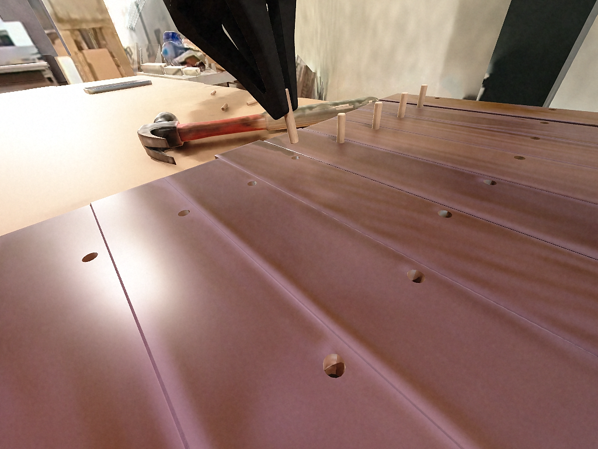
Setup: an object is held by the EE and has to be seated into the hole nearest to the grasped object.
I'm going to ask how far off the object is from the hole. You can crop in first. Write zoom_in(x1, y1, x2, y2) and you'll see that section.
zoom_in(230, 90, 330, 190)
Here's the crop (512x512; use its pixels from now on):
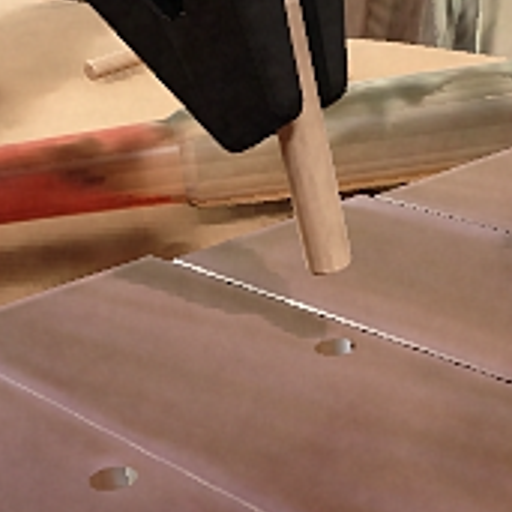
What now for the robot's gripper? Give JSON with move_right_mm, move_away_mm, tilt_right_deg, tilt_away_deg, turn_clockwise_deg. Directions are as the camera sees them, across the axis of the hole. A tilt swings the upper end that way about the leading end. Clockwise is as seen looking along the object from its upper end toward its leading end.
{"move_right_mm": -0.2, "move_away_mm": 0.8, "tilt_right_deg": 7, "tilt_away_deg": -2, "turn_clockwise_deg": 0}
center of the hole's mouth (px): [334, 347]
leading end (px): [330, 268]
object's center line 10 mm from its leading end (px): [312, 185]
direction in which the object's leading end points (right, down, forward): [0.20, 0.79, 0.58]
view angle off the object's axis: 73 deg
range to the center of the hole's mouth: 16.5 cm
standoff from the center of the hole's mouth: 10 mm
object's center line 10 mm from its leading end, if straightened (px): [323, 184]
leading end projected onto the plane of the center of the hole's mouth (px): [336, 349]
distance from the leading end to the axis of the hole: 1 mm
